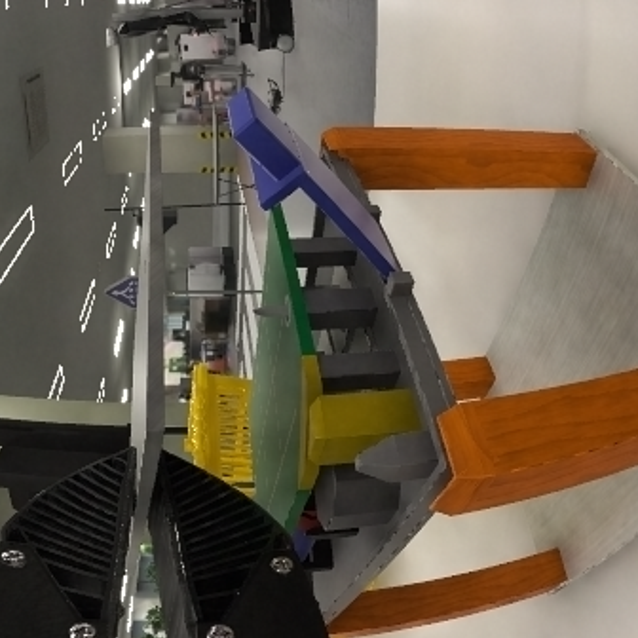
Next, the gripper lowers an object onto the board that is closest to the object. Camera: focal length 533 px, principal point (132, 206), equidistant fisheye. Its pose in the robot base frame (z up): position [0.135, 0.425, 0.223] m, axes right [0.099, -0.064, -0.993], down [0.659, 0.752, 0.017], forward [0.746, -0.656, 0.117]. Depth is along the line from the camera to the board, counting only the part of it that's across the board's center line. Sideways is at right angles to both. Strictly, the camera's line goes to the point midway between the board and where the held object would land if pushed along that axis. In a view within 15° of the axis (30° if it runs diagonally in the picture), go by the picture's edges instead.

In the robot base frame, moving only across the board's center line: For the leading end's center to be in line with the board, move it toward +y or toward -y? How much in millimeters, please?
+y, 16.1 mm

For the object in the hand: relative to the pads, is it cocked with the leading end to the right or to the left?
Right

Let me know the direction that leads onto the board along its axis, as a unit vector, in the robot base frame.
[0.00, 0.00, -1.00]

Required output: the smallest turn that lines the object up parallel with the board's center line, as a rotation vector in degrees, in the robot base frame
[2, 8, 0]

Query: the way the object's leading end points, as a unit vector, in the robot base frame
[0.13, -0.03, -0.99]

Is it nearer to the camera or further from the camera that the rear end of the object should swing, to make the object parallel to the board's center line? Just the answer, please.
Further

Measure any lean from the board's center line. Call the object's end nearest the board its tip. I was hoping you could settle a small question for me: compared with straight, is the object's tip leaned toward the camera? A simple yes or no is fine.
No

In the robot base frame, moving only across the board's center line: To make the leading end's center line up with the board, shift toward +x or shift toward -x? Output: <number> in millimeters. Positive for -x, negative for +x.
-12.7

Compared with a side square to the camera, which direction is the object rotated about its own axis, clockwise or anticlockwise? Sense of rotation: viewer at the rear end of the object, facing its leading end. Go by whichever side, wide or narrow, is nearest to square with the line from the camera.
Anticlockwise

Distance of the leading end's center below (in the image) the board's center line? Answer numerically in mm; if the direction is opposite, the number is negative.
-19.6

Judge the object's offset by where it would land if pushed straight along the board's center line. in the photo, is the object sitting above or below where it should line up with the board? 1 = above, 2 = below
1

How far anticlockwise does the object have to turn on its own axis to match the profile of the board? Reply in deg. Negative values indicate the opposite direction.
5.4

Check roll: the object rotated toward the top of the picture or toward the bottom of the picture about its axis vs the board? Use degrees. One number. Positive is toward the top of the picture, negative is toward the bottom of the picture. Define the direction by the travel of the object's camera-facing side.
-5.4

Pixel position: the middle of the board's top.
(268, 417)

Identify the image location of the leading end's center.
(147, 367)

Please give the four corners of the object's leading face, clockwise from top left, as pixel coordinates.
(160, 111), (164, 431), (134, 576), (141, 344)

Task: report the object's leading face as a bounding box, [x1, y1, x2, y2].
[134, 111, 164, 576]

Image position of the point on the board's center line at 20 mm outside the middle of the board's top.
(215, 419)

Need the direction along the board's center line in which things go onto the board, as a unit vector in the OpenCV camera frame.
[0.99, -0.02, -0.12]

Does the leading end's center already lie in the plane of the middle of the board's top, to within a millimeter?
No

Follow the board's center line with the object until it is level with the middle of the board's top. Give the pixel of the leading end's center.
(270, 366)
